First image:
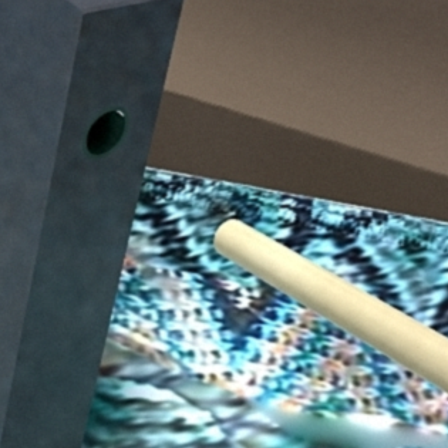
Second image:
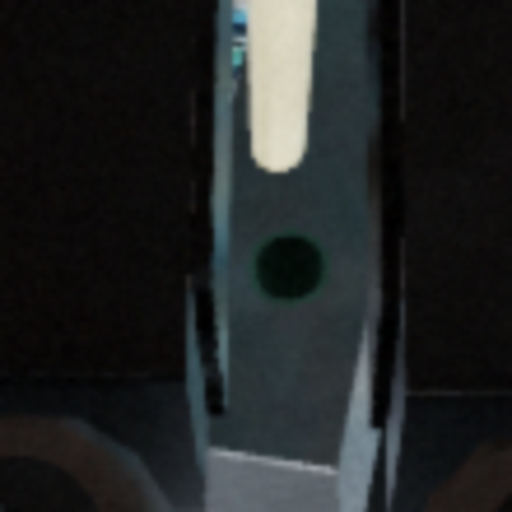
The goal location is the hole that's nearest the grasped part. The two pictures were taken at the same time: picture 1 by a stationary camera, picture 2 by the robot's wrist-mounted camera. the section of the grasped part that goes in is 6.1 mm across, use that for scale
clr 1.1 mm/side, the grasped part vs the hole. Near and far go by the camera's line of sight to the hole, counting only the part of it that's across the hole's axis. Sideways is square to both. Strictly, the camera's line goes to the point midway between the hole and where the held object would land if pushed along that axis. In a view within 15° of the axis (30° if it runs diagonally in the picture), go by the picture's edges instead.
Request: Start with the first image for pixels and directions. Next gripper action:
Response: Tilt the grasped part's rear end 5° toward the bottom of the picture and 11° away from the viewer, pivoting on its leading end. Shift the grasped part 1 mm toward the top of the picture and 2 mm toward the viewer. Then guide it straight in.
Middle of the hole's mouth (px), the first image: (105,132)
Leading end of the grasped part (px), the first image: (224,234)
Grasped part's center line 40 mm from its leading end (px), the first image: (407,341)
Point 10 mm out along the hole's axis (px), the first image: (144,162)
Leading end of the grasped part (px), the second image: (278,147)
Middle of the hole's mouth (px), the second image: (289,267)
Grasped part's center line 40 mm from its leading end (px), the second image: (280,49)
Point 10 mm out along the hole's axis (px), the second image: (285,234)
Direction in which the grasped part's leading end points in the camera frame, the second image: [-0.07, 0.33, 0.94]
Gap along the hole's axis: 30 mm
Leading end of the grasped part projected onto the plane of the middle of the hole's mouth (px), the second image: (289,251)
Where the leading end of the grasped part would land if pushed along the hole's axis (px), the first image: (105,142)

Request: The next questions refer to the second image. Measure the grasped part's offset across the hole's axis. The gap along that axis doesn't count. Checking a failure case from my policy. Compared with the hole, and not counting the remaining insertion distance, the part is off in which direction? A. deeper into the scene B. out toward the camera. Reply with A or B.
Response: A

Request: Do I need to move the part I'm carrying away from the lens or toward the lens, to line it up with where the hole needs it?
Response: I need to move it toward the lens.
